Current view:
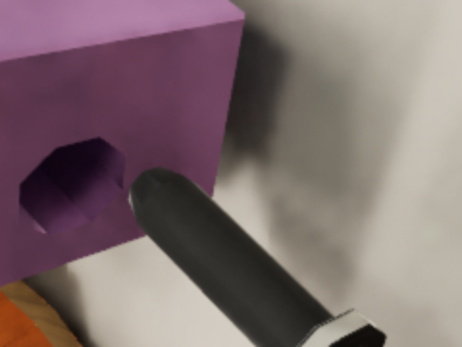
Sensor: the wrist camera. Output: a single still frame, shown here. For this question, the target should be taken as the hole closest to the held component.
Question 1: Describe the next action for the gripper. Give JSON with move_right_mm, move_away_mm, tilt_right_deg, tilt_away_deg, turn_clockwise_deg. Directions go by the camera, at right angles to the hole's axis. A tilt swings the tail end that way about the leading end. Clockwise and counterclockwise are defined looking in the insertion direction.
{"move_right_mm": -5.8, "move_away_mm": 3.2, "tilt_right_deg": 0, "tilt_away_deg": 0, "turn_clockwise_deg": 0}
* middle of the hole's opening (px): x=73, y=187
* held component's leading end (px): x=148, y=184
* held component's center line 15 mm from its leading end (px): x=232, y=268
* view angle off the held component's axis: 51°
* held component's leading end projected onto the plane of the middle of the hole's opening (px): x=100, y=138
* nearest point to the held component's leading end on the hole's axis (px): x=119, y=234
